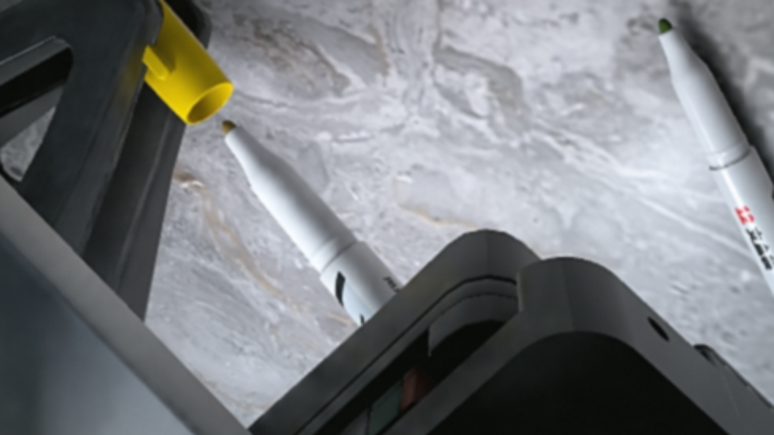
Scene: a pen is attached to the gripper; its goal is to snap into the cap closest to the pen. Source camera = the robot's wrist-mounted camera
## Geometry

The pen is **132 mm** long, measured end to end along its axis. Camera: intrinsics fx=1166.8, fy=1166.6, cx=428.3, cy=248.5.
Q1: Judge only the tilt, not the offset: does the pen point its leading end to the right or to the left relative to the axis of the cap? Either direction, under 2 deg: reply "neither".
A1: neither

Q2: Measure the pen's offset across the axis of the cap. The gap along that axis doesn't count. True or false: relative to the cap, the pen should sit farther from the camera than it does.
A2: True

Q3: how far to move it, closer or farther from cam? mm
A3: farther, 6 mm

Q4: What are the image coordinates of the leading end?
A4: (223, 121)

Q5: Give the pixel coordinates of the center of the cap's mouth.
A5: (209, 103)

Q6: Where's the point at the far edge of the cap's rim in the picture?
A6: (216, 111)

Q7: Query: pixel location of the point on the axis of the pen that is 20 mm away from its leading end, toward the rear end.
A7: (296, 206)

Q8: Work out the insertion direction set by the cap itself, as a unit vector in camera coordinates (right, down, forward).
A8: [-0.66, -0.74, 0.16]

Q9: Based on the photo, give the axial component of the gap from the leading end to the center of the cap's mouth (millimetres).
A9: 6

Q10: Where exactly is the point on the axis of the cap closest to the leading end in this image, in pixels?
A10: (232, 129)

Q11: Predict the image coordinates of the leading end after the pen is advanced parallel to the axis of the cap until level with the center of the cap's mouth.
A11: (200, 94)
